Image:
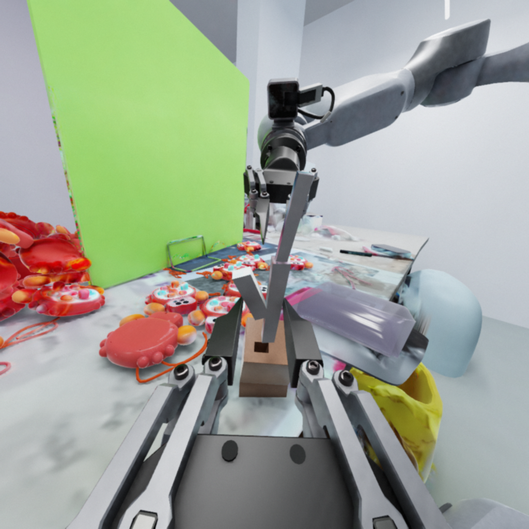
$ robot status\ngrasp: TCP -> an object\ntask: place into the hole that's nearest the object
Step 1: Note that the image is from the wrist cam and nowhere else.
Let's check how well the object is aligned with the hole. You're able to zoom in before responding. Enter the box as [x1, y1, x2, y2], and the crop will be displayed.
[220, 300, 320, 400]
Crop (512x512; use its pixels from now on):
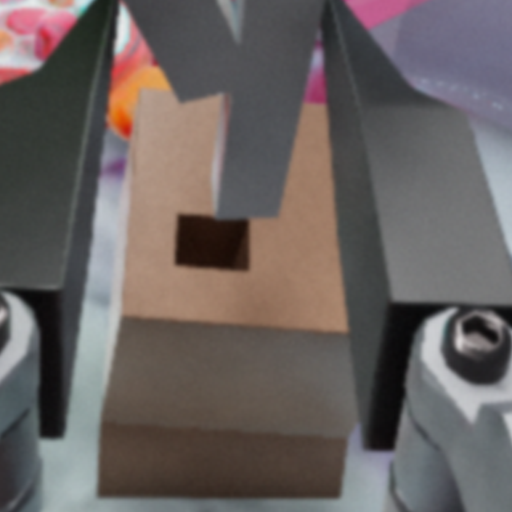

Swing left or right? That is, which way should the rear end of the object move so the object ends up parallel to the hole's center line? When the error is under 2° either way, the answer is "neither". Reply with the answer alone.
Right

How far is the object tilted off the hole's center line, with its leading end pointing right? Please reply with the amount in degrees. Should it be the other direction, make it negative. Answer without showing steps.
+3

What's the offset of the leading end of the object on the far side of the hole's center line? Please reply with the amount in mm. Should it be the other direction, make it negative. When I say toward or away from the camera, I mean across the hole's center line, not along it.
0.0

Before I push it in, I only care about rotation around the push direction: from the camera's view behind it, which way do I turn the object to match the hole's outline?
Clockwise

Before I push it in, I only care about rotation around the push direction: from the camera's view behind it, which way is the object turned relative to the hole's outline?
Counterclockwise

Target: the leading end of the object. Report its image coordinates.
[244, 197]

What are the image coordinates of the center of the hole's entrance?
[212, 242]

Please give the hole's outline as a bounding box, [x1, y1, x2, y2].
[174, 213, 249, 271]

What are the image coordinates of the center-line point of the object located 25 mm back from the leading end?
[261, 116]

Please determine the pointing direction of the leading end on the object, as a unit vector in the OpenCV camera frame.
[-0.10, 0.75, 0.65]

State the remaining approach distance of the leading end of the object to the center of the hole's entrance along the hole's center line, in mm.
18.4 mm

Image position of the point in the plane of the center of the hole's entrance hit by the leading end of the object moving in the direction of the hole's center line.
[228, 247]

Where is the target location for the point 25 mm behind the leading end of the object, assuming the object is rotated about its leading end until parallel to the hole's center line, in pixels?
[269, 118]

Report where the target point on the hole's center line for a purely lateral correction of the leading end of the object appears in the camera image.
[227, 191]
